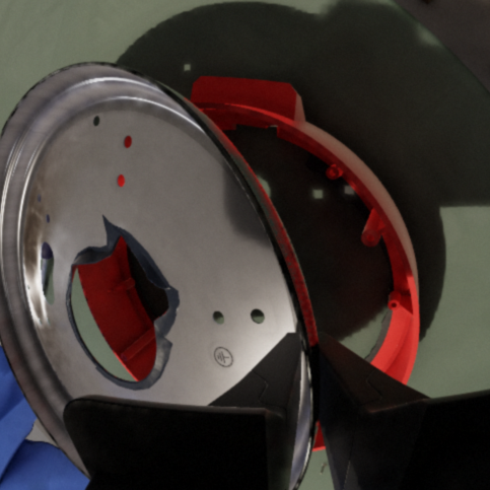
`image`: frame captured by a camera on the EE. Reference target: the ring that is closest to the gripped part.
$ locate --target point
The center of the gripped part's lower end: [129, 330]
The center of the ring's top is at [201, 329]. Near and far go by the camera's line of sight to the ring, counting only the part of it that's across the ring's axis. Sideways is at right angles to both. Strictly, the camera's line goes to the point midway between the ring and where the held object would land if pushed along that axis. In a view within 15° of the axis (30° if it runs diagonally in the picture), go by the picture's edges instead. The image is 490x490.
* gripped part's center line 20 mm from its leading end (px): [100, 344]
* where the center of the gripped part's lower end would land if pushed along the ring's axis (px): [168, 300]
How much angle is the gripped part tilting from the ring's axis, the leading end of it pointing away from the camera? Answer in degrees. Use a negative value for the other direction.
6
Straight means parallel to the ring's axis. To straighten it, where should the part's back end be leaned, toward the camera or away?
It should be leaned away from the camera.
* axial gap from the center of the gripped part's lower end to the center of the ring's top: 33.3 mm
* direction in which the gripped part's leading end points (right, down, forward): [0.41, -0.22, 0.89]
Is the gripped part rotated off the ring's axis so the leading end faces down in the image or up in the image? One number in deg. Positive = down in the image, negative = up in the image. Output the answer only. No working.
9
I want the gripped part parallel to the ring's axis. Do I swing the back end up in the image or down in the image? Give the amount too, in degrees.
9° down
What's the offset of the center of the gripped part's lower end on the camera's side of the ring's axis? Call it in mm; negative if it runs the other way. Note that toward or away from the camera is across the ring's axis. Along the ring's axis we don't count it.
-5.3
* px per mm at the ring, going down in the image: 1.8
